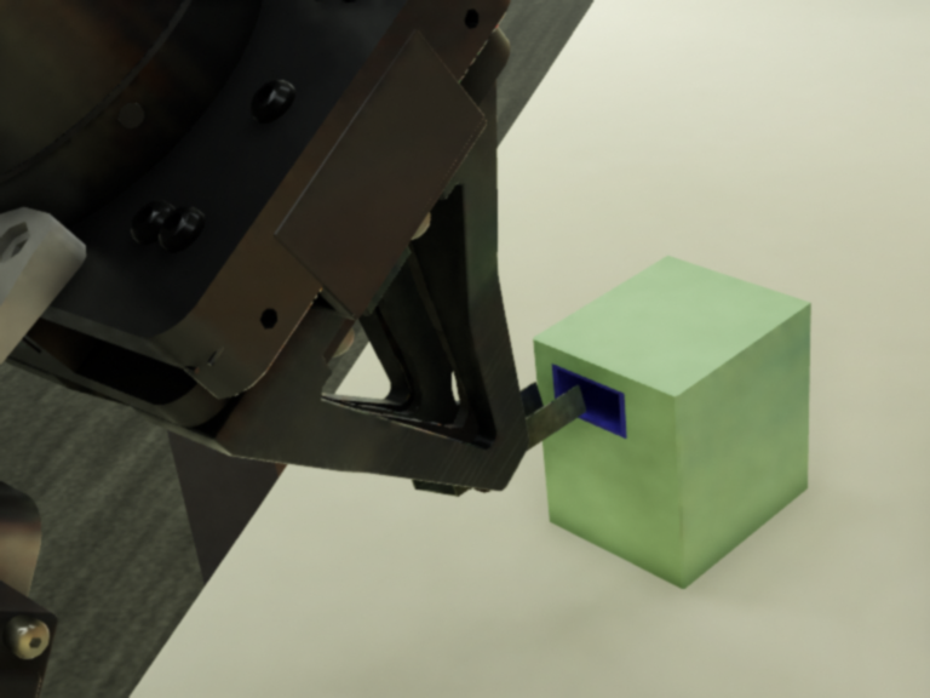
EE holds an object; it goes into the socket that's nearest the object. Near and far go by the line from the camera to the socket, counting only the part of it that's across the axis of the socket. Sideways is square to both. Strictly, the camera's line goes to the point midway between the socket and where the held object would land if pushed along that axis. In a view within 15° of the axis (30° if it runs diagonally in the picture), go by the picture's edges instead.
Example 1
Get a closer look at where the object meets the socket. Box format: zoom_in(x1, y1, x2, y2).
zoom_in(490, 310, 680, 500)
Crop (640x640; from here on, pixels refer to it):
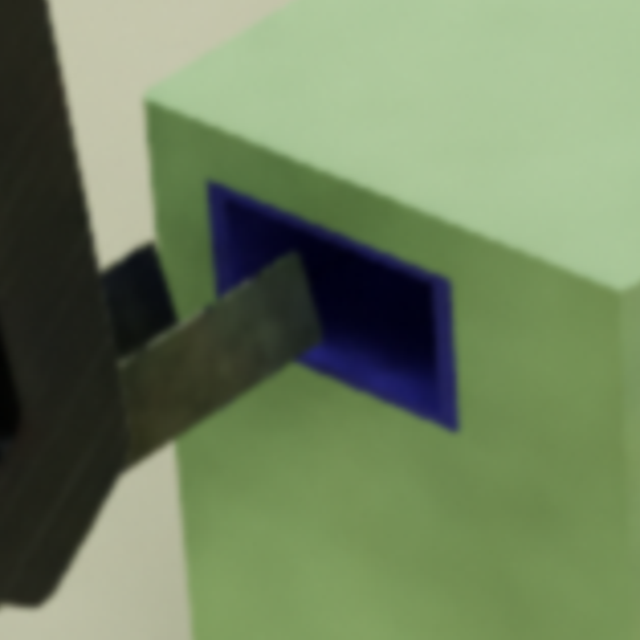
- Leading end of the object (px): [235, 290]
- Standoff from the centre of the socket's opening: 3.3 mm

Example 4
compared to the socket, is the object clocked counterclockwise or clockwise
counterclockwise

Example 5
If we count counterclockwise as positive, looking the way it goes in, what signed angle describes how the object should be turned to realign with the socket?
-17°

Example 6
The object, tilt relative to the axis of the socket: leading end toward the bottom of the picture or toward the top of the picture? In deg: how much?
0°
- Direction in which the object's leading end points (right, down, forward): [0.70, -0.41, 0.58]

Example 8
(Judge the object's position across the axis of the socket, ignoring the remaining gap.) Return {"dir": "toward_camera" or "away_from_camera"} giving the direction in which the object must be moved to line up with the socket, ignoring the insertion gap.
{"dir": "toward_camera"}

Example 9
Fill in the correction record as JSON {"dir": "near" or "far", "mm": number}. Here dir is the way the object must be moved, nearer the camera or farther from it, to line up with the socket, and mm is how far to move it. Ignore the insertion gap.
{"dir": "near", "mm": 2.3}
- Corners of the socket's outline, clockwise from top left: [224, 197], [432, 283], [440, 415], [235, 325]

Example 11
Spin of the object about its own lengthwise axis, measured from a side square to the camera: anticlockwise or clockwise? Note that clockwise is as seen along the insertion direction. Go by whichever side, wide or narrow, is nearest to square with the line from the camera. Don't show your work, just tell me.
Clockwise
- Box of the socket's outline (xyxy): [224, 197, 440, 415]

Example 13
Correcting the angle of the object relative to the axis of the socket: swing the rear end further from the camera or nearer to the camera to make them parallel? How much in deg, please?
1° further
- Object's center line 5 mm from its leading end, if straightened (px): [175, 329]
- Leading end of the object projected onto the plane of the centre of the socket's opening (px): [274, 264]

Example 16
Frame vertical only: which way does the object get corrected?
Toward the bottom

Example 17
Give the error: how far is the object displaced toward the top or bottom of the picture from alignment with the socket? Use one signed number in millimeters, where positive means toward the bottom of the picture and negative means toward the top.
-3.7 mm
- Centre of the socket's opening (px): [331, 305]
